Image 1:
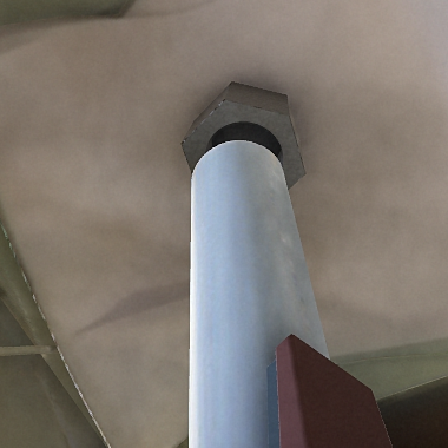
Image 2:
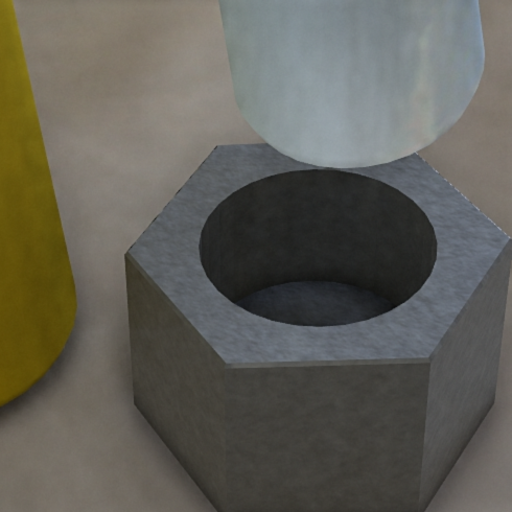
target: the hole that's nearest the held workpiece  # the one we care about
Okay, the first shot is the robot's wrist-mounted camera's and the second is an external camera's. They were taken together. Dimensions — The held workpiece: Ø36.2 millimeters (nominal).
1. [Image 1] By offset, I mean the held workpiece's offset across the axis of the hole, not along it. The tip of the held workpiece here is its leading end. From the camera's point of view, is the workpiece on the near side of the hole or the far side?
The near side.
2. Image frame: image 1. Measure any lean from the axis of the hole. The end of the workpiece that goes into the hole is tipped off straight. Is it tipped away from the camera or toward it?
toward
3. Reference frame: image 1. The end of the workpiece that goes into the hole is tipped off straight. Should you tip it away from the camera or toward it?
away
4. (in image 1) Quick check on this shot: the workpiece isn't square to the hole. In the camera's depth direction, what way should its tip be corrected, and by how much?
Away from the camera, 5°
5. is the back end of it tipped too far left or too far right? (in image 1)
right
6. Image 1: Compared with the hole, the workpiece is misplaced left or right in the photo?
Left
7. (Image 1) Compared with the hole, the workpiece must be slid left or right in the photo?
Right
